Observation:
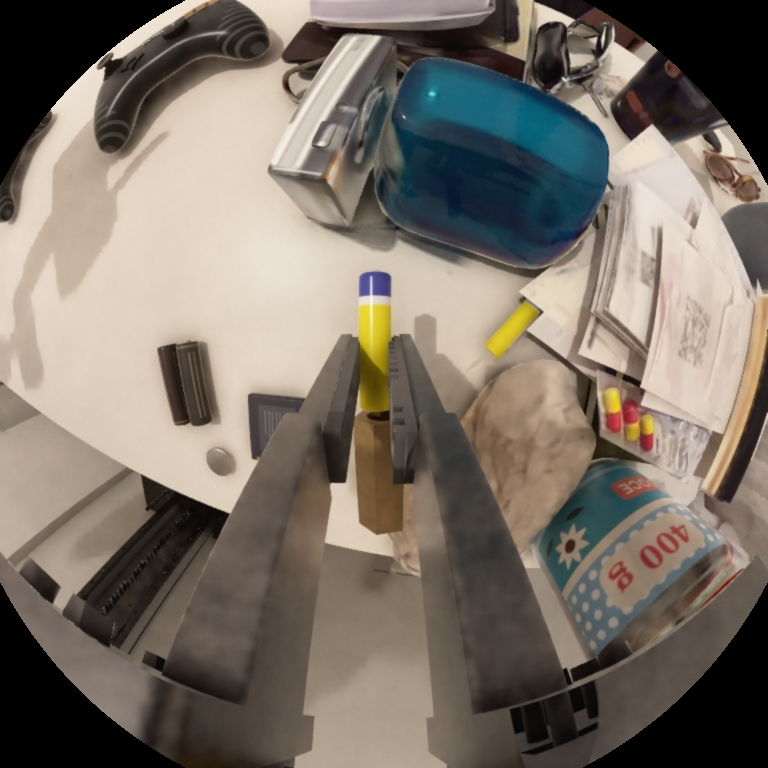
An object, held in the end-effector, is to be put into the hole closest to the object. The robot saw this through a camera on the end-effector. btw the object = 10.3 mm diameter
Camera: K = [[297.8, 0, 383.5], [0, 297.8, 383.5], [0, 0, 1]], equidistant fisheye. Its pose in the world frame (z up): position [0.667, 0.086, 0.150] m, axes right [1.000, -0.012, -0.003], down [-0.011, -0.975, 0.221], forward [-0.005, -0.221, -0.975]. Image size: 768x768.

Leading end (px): [375, 409]
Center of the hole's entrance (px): [382, 415]
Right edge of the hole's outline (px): [398, 415]
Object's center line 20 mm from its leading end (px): [375, 346]
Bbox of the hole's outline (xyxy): [366, 410, 398, 420]
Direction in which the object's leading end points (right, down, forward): [0.00, 0.99, 0.15]
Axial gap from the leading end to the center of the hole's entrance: 3.4 mm
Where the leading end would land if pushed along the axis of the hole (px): [375, 419]

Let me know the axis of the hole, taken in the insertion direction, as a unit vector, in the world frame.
[0.00, -1.00, 0.00]

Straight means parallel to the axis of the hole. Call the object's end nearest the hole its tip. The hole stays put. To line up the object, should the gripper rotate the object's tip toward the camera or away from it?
Rotate the tip 4° away from the camera.

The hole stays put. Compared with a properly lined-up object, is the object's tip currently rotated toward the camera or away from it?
The tip is rotated 4° toward the camera.

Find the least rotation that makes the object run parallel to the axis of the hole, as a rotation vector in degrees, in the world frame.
[4, 0, 1]

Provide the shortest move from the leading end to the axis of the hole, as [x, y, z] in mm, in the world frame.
[2.3, 0.0, -3.7]

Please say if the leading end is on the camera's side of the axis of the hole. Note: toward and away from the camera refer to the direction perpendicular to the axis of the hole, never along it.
Yes

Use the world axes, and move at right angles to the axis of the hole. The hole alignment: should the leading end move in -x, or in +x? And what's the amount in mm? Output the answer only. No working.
2.3 mm +x
